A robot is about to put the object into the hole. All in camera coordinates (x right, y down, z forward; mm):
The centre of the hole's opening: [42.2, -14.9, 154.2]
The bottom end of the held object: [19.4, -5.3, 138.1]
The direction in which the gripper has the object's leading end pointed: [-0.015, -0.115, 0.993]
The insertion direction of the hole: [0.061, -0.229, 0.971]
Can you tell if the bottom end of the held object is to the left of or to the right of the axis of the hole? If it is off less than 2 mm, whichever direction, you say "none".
Left
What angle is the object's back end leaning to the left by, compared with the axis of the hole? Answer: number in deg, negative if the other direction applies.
-4
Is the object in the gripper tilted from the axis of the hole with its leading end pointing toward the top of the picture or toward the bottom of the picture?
Down
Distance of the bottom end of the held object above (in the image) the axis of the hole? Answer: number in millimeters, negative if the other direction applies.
-5.6
